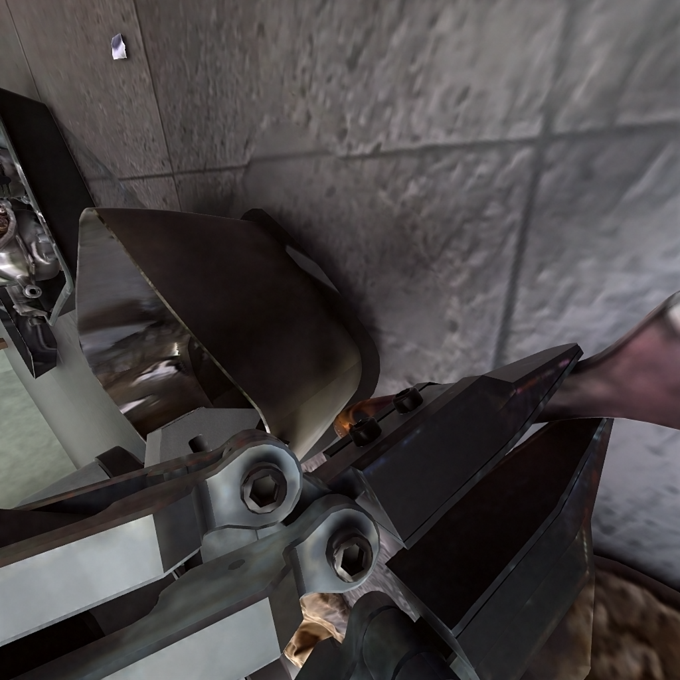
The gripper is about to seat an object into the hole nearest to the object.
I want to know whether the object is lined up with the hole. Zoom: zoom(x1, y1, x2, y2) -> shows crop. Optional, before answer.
zoom(110, 340, 400, 630)
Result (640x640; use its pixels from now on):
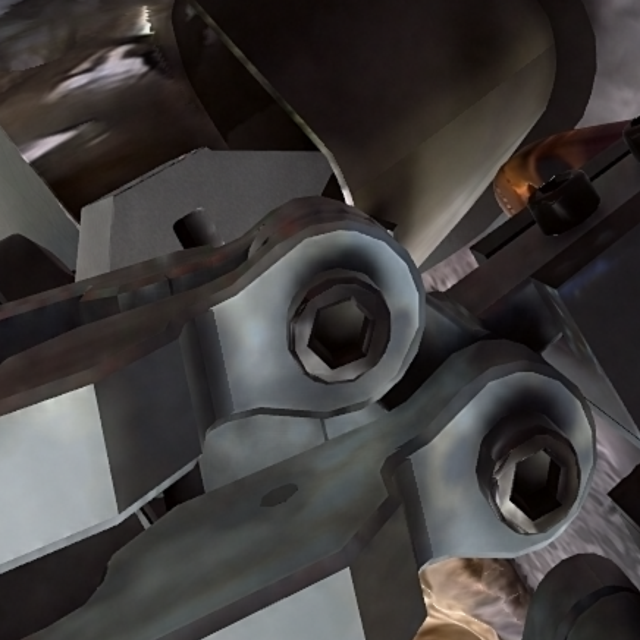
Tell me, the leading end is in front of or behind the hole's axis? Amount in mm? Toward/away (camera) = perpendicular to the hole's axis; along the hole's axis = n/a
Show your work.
Leading end at (508, 193), hole at (202, 242)
Gap along the axis ≈ 172.7 mm
Pushed straight in, it lands at (210, 241)
Its miss has a component of 8.7 px away from the viewer
Scale that way ≈ 2.8 px/mm
Offset = 8.7 / 2.8 = 3.1 mm
=> behind, 3.1 mm
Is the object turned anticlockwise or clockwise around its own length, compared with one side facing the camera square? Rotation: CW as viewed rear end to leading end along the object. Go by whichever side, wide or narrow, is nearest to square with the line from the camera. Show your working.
Across its leading end, its midline runs from (498, 177) to (518, 210)
Square to the camera, that would run from (505, 174) to (511, 214)
So it's rolled about 26° anticlockwise
=> anticlockwise
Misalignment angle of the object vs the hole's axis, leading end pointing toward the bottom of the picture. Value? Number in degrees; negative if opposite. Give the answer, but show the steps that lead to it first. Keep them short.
Leading end at (508, 193)
10 mm back along its center line: (536, 189)
If it were straight, that would be at (541, 188)
The difference has a component of 0.0 px toward the bottom of the picture
At about 5.37 px/mm, that's 0.0 / 5.37 = 0.0 mm
Its rear end leans asin(0.0 / 10) = 0° that way
=> 0
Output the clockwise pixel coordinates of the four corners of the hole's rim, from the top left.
(170, 224), (203, 204), (233, 259), (201, 281)
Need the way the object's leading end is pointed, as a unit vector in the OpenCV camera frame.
[-0.54, 0.30, 0.78]
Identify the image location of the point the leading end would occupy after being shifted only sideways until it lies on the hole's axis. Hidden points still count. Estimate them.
(496, 194)
